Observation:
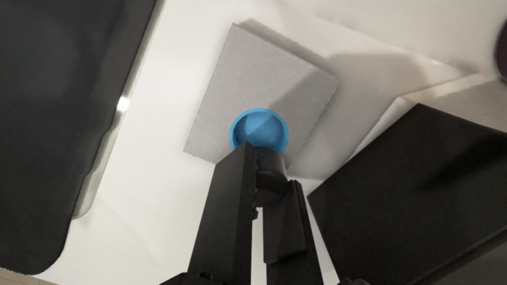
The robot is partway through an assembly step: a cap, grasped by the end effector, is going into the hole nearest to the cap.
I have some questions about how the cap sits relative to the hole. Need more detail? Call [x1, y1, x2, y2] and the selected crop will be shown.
[200, 80, 350, 230]
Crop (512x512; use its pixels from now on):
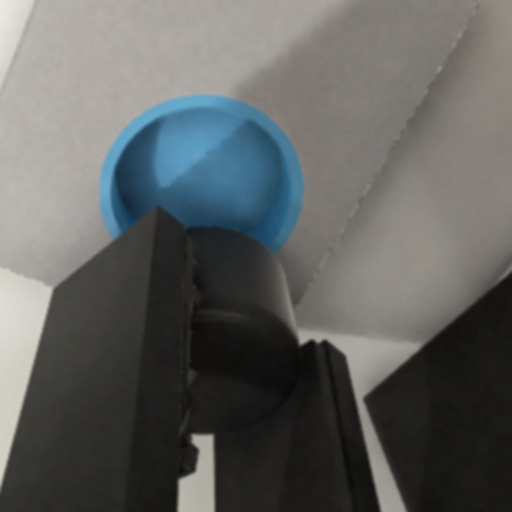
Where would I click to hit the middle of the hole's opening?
(201, 195)
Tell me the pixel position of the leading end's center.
(201, 292)
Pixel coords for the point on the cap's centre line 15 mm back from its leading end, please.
(206, 345)
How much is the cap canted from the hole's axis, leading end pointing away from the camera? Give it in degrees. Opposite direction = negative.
-12
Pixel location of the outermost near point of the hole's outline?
(191, 107)
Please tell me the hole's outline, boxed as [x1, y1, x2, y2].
[110, 107, 291, 275]
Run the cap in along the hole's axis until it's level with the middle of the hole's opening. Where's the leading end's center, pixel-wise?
(200, 276)
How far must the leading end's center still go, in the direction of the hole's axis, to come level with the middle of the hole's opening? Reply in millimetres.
7.2 mm
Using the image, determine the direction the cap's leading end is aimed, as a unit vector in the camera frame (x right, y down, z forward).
[-0.03, -0.57, 0.82]
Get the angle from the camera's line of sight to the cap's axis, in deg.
41
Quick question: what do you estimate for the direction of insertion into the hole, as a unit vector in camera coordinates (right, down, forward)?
[-0.02, -0.39, 0.92]
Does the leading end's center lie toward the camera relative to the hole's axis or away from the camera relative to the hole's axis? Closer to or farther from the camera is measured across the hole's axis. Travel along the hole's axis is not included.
Away
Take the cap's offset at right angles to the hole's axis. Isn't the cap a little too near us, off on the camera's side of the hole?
No
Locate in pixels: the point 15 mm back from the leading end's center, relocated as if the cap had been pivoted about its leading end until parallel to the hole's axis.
(205, 332)
